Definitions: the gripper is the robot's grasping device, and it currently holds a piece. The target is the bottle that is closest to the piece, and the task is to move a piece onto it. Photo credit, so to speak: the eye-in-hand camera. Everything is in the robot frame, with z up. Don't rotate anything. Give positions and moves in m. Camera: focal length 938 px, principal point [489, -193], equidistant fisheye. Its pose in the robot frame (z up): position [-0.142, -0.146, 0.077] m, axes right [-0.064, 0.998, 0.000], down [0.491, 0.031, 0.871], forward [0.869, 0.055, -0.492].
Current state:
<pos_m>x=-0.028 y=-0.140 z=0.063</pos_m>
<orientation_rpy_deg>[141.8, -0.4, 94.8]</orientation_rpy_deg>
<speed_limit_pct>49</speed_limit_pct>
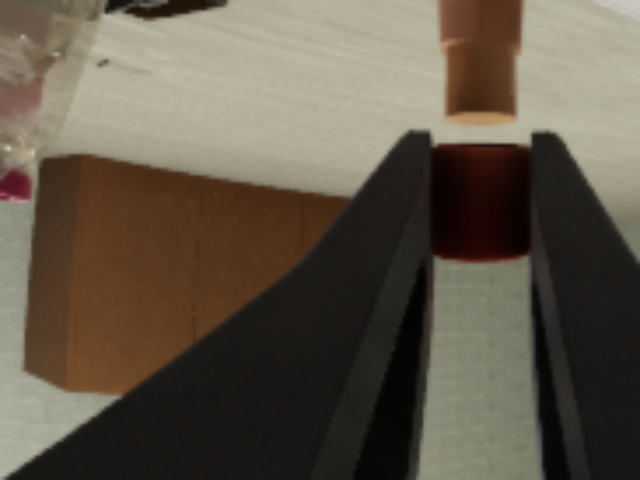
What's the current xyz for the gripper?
x=-0.028 y=-0.140 z=0.063
